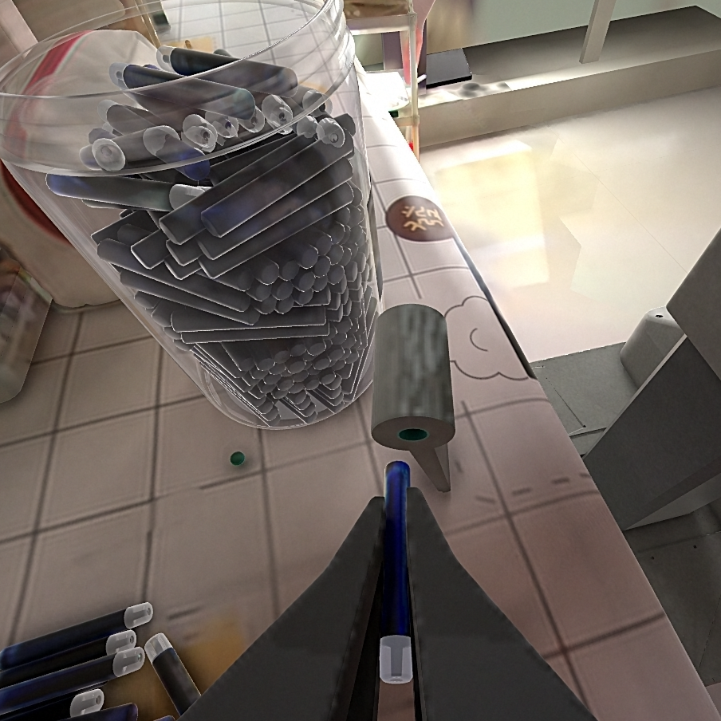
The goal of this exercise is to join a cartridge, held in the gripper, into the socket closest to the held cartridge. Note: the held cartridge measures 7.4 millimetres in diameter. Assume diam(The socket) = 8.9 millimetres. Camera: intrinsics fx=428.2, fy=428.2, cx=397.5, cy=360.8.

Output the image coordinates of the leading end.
(397, 466)
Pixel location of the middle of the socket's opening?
(413, 434)
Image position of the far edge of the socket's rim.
(412, 440)
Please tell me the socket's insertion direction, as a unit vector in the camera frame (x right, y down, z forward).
[0.00, -0.83, 0.56]
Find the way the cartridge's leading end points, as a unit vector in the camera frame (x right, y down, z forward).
[0.00, -0.66, 0.75]
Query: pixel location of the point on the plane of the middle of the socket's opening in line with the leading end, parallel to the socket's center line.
(397, 430)
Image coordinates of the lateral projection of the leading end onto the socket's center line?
(413, 471)
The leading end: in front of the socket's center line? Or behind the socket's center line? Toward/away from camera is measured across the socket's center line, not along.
in front
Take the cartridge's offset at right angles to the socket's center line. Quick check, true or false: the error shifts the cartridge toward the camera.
True
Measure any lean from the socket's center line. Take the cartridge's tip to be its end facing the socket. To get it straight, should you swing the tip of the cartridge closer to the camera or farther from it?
closer
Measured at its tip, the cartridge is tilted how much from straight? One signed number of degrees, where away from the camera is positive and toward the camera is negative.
+14°
